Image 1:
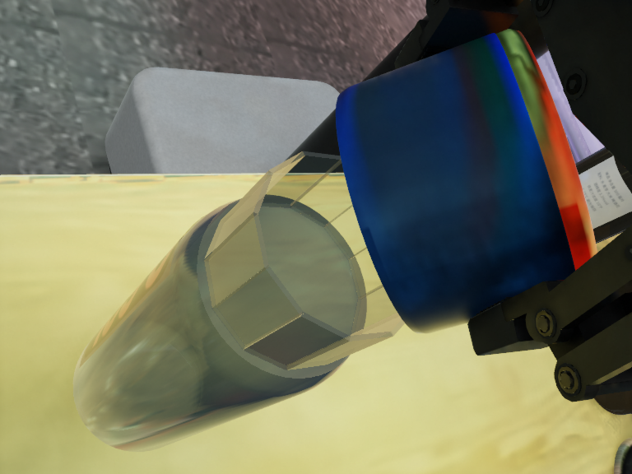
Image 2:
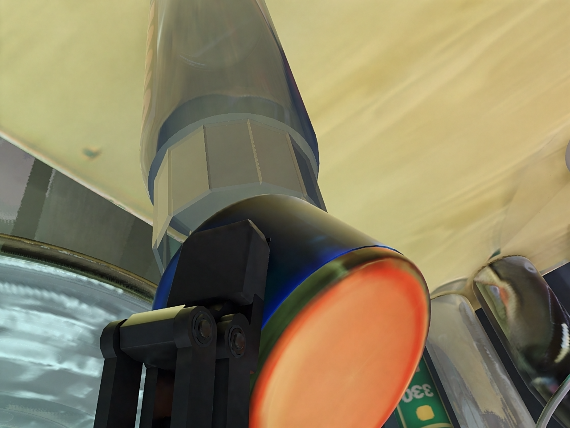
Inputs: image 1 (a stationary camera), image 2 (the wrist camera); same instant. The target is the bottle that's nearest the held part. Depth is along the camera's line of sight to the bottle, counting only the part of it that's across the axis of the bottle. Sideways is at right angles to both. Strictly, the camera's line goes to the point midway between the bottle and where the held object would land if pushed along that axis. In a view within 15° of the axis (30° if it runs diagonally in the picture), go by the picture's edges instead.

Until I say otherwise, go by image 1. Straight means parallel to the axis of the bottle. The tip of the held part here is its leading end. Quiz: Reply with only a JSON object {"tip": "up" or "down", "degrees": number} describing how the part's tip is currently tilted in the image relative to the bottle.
{"tip": "up", "degrees": 17}
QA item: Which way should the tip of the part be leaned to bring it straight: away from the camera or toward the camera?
The tip should be leaned 29° away from the camera.
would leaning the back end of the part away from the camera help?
no
